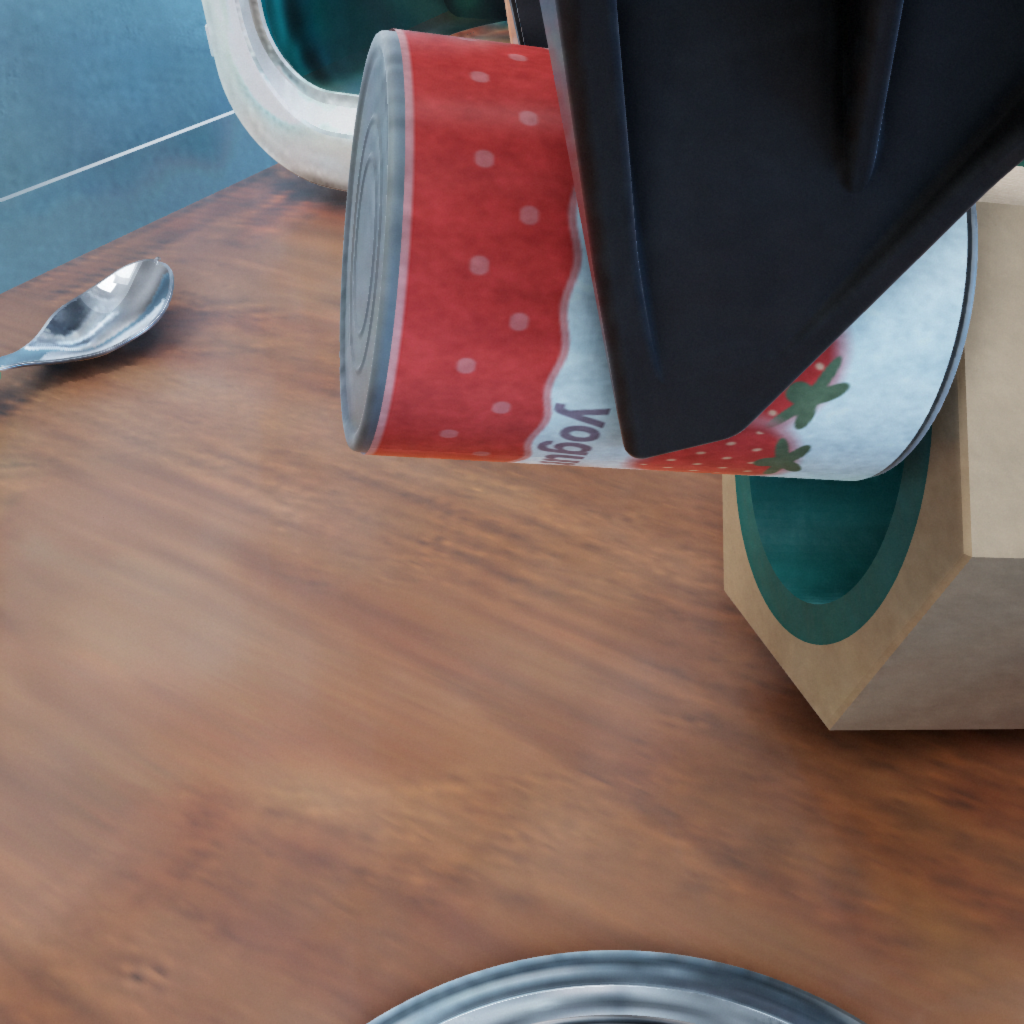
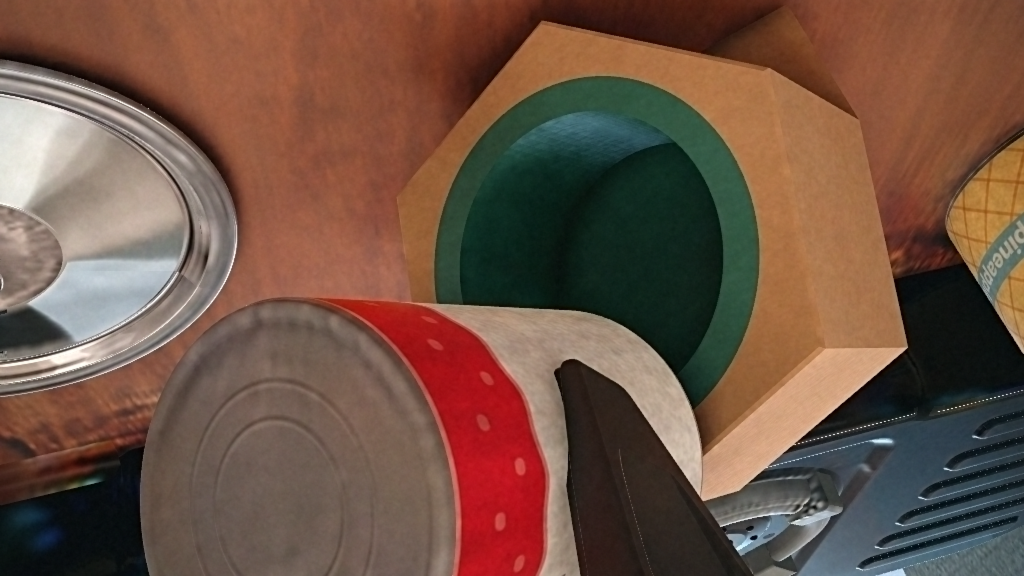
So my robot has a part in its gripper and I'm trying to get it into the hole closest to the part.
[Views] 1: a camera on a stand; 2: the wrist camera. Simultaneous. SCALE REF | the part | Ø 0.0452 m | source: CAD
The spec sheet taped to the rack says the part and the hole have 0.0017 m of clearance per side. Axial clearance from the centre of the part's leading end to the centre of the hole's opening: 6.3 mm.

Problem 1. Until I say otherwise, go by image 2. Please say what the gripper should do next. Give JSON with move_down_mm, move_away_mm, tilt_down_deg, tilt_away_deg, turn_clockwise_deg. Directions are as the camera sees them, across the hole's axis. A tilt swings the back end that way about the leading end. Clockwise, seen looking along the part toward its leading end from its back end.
{"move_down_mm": -30.5, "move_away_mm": 0.6, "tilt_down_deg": 0, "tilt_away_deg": 1, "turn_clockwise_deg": 0}
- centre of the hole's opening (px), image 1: (818, 430)
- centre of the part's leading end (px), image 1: (874, 292)
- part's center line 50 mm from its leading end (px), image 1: (462, 255)
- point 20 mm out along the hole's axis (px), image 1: (683, 423)
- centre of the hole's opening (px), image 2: (580, 262)
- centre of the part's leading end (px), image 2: (568, 458)
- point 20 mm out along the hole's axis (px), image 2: (510, 253)
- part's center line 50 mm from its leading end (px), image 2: (346, 498)
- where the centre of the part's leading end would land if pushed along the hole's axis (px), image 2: (589, 454)
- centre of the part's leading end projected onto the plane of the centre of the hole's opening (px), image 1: (922, 296)
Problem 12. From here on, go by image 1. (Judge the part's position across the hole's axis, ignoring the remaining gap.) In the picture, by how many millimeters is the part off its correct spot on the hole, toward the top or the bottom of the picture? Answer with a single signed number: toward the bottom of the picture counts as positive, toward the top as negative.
-18 mm
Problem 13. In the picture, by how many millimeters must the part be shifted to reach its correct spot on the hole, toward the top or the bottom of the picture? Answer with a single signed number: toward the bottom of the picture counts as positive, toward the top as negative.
+18 mm
